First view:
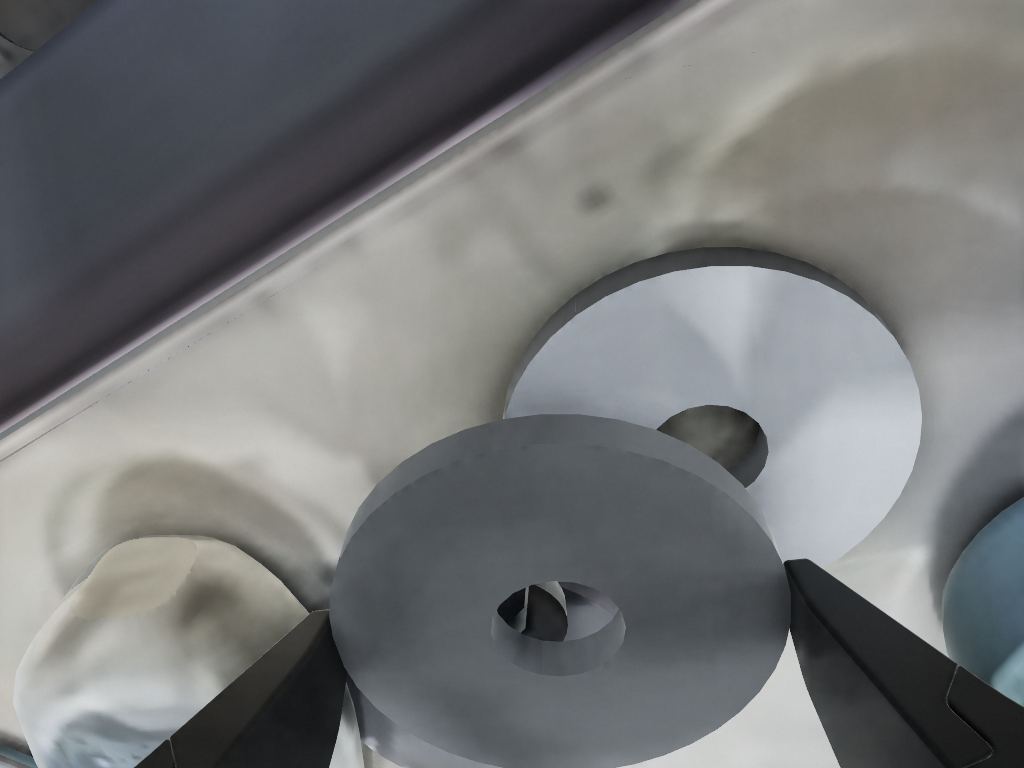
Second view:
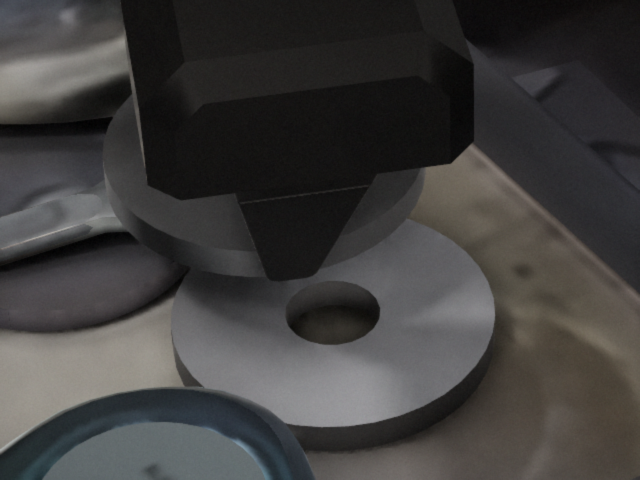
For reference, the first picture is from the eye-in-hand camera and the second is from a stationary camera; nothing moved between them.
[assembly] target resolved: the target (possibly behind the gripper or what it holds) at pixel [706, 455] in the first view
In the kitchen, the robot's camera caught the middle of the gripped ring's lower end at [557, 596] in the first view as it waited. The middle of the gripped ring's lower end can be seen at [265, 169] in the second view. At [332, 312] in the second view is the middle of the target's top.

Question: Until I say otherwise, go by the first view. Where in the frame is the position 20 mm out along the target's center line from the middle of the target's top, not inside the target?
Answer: [725, 530]
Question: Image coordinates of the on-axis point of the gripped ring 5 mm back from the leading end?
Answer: [557, 618]
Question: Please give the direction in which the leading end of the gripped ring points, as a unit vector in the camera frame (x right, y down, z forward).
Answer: [0.03, -0.52, 0.85]
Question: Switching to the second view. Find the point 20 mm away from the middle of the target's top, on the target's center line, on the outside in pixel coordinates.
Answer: [329, 246]
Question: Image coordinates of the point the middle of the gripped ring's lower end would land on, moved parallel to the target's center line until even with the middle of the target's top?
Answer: [269, 238]
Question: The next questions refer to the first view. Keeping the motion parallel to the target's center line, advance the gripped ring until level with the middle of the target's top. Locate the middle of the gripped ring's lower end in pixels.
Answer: [556, 515]
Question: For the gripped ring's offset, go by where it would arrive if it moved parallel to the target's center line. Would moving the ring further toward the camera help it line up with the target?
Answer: Yes
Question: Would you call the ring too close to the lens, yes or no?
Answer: No
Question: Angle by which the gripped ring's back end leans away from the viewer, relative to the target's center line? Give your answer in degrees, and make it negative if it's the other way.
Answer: -1
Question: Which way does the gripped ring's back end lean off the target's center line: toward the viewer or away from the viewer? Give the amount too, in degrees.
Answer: 1 degree toward
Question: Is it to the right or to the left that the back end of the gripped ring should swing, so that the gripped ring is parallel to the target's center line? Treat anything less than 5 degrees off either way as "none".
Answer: none
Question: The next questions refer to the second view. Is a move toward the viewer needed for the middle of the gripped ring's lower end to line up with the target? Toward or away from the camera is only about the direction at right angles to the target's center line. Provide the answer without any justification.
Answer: yes
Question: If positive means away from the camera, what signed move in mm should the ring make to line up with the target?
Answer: -27.3 mm
